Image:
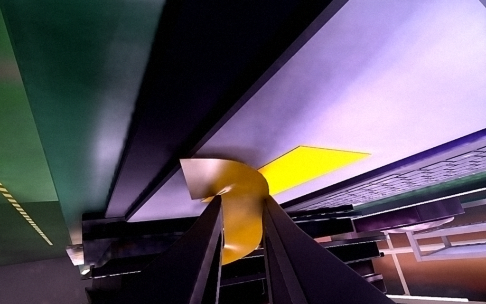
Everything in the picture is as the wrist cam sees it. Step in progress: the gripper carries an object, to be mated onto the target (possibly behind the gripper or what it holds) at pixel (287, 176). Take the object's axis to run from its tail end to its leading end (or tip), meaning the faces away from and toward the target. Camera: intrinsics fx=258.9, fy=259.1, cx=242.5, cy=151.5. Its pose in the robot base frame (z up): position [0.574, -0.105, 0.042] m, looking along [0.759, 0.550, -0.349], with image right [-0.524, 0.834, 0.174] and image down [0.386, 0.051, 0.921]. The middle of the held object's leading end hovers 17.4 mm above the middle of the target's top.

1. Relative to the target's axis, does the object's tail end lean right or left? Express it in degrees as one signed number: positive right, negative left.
2
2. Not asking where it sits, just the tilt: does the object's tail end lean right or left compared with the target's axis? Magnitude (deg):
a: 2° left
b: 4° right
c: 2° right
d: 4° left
c
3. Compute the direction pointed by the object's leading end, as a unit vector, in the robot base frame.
[0.27, 0.17, -0.95]
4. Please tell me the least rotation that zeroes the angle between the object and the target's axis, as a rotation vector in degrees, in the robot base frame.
[-10, 16, 0]
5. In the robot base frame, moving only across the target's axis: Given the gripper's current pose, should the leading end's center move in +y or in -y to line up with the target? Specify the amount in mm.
+y, 26.1 mm
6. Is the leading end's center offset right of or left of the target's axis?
left
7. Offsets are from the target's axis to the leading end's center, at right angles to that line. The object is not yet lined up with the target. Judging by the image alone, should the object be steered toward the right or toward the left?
Toward the right
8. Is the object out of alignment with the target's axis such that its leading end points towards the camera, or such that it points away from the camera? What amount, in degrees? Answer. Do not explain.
away, 19°
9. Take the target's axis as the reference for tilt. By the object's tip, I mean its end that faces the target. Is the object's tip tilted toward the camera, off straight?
No.
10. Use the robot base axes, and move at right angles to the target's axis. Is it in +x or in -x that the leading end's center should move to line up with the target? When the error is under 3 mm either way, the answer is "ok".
-x
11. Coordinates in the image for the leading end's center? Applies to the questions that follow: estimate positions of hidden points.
(234, 221)
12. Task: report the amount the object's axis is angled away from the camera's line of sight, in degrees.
65°
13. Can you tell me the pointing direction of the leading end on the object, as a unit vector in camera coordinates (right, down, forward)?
[-0.17, -0.76, 0.63]
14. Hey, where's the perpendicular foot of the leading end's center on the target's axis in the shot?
(296, 210)
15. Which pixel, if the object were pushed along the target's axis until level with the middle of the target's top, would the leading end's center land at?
(228, 186)
